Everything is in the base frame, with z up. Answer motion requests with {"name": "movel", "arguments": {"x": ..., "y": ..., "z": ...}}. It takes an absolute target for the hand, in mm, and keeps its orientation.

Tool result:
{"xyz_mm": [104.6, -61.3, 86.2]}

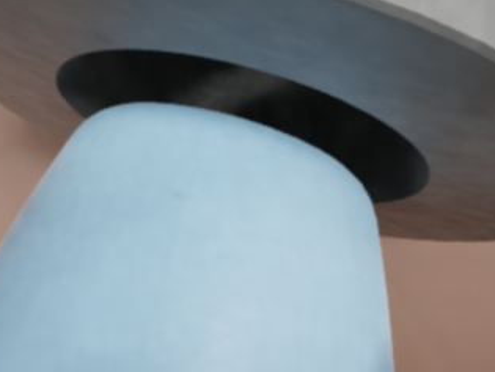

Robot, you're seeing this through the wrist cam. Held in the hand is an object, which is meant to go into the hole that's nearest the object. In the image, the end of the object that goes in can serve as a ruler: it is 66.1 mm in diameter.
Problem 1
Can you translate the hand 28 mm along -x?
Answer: {"name": "movel", "arguments": {"x": 76.6, "y": -61.3, "z": 86.2}}
